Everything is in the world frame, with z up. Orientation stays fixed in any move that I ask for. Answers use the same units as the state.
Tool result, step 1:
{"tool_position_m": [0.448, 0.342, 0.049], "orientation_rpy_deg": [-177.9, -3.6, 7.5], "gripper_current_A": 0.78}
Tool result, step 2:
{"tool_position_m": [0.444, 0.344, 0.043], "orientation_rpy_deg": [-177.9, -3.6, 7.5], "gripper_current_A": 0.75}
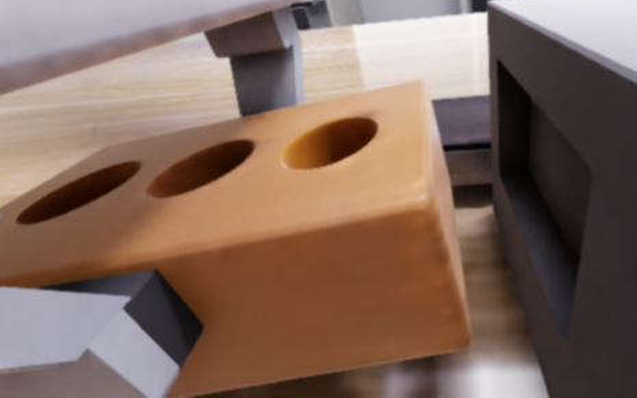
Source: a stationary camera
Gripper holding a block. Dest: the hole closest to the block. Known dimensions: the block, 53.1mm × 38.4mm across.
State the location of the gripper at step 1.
[0.448, 0.342, 0.049]
